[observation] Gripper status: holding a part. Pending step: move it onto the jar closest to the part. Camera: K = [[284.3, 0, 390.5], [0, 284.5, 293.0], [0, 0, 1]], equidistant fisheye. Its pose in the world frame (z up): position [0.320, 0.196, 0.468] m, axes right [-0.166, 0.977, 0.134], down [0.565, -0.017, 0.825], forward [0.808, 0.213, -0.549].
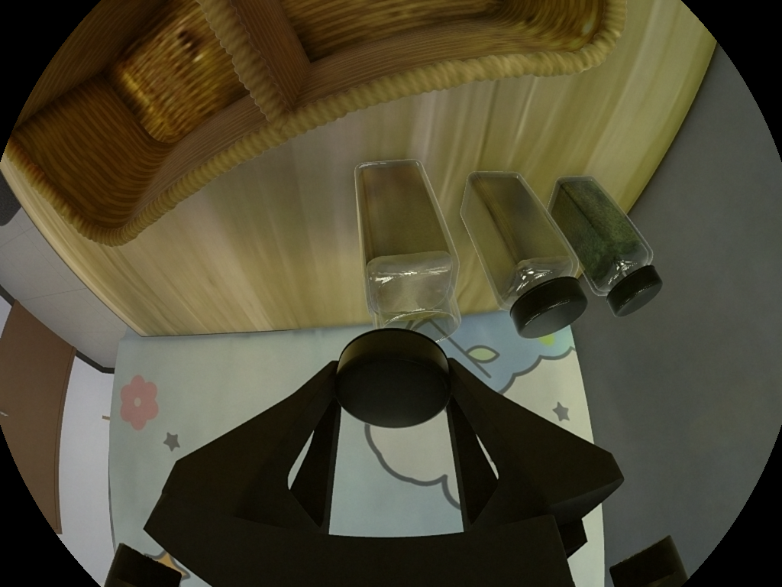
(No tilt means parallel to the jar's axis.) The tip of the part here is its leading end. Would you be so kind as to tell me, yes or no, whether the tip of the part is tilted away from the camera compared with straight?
Yes
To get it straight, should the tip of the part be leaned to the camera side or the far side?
Lean it 29° to the camera side.
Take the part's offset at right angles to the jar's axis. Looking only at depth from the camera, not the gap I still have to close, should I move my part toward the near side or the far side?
Toward the far side.
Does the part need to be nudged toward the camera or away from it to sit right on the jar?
Away from it
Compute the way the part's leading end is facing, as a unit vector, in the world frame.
[0.43, 0.23, -0.87]
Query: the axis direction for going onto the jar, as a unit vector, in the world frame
[0.00, 0.00, -1.00]
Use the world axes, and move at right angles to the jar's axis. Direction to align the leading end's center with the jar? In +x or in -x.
-x
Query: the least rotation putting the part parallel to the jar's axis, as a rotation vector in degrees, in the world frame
[-14, 26, 0]
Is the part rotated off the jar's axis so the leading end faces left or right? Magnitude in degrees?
right, 6°
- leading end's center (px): [393, 371]
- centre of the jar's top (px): [419, 332]
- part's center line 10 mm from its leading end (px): [392, 390]
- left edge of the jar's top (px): [375, 339]
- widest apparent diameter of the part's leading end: 111 px
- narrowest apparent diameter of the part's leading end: 79 px
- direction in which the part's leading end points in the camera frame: [0.04, -0.48, 0.87]
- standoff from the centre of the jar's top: 16.1 mm
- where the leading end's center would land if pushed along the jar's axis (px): [388, 335]
